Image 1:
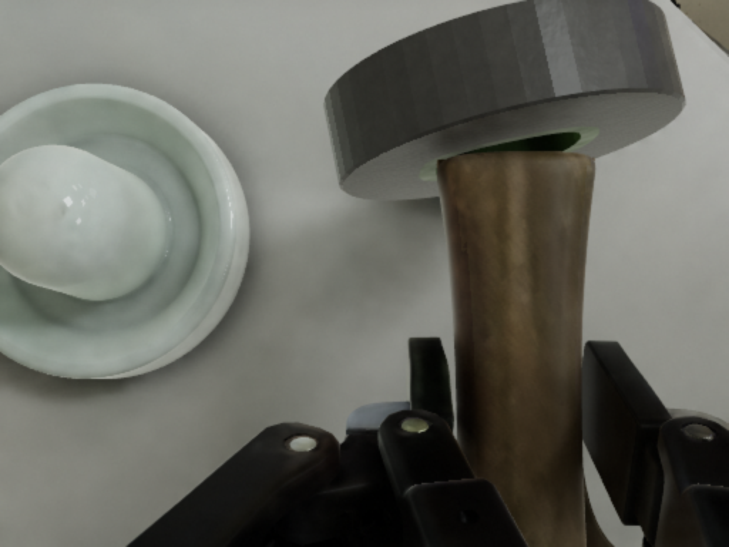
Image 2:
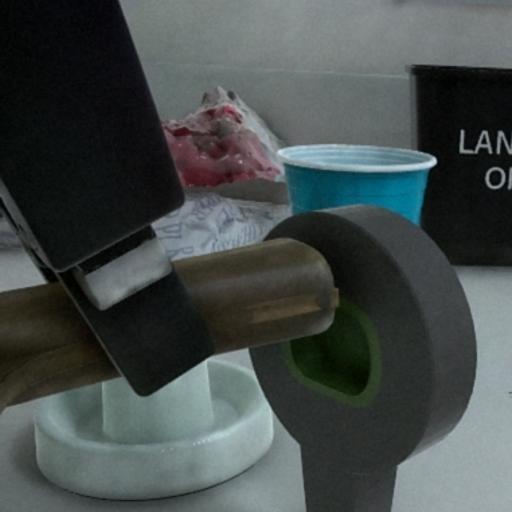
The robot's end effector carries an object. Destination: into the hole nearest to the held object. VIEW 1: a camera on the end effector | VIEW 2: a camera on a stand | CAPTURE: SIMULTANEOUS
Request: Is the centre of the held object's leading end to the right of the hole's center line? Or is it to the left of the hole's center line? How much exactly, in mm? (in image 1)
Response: Right, 2 mm

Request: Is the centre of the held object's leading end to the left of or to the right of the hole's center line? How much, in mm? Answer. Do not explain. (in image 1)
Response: Right, 2 mm

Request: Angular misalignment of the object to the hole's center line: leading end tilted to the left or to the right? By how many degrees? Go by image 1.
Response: Right, 11 degrees

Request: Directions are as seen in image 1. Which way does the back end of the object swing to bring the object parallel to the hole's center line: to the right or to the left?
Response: Right

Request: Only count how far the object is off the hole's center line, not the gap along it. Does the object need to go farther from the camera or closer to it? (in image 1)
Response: Farther from the camera, by 21 mm.

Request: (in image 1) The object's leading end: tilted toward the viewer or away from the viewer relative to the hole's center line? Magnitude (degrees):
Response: Toward, 1 degree
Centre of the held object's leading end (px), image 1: (514, 159)
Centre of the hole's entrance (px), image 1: (506, 155)
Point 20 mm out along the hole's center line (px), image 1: (523, 234)
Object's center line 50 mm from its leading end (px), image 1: (519, 391)
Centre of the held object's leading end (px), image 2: (307, 283)
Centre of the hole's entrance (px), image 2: (328, 347)
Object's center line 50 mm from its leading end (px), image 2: (139, 321)
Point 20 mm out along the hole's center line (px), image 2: (277, 365)
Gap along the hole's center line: 6 mm
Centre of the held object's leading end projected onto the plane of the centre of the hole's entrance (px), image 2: (321, 279)
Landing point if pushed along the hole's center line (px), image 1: (508, 134)
